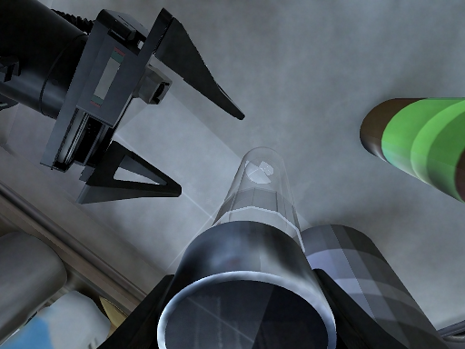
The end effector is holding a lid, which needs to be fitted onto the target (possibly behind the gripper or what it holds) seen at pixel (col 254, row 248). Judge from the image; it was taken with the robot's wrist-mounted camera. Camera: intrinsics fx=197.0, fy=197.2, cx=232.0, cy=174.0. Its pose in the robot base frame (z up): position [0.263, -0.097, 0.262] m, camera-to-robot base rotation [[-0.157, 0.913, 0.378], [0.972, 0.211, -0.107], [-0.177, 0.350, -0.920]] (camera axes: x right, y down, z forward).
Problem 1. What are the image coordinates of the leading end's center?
(243, 278)
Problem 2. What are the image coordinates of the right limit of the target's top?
(303, 257)
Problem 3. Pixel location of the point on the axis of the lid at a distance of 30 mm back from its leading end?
(245, 343)
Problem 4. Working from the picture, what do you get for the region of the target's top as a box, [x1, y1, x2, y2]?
[208, 207, 303, 283]
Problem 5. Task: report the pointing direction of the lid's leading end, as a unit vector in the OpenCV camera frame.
[0.04, -0.27, 0.96]
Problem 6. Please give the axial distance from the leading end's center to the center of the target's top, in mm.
24.9 mm
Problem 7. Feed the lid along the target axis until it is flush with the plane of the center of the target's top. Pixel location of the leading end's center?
(248, 245)
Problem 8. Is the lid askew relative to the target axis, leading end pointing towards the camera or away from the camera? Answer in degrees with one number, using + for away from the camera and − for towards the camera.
6
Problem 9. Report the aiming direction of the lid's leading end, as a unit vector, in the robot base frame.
[0.11, -0.13, -0.99]
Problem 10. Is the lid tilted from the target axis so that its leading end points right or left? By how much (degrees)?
left, 8 degrees
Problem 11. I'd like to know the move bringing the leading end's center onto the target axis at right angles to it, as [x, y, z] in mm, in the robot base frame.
[1.0, 4.0, 0.0]
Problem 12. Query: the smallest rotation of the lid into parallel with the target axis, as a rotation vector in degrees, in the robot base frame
[7, 6, 0]
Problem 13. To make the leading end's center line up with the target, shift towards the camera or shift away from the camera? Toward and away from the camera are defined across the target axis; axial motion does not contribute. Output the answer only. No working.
away
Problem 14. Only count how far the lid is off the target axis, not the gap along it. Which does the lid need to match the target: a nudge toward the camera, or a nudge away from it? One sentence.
It needs a nudge away from the camera.
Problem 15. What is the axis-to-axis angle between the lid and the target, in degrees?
10 degrees
